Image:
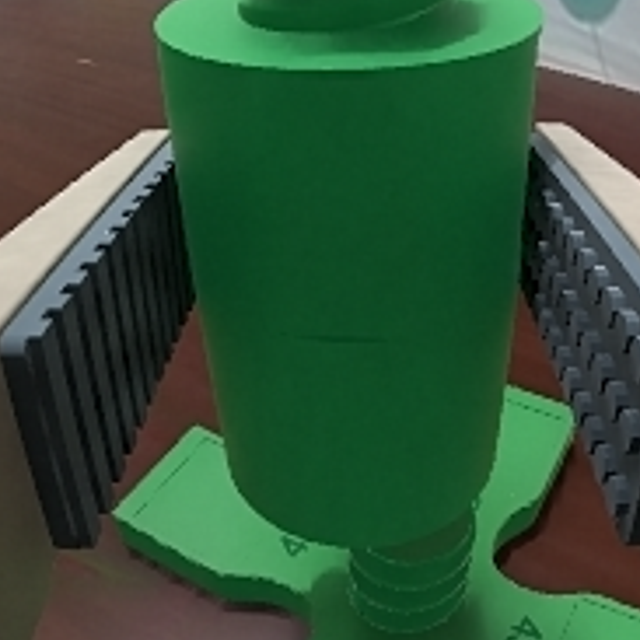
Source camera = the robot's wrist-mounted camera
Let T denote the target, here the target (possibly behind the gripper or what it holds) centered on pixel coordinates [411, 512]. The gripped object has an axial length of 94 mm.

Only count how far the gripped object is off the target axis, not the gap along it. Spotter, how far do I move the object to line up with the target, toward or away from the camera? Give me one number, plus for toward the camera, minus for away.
-3 mm

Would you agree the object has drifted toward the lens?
Yes

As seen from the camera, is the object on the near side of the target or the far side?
near

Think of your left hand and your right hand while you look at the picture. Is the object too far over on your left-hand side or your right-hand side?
It's too far over on the left-hand side.

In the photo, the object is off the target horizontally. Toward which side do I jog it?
The right side

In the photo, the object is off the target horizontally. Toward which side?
The left side
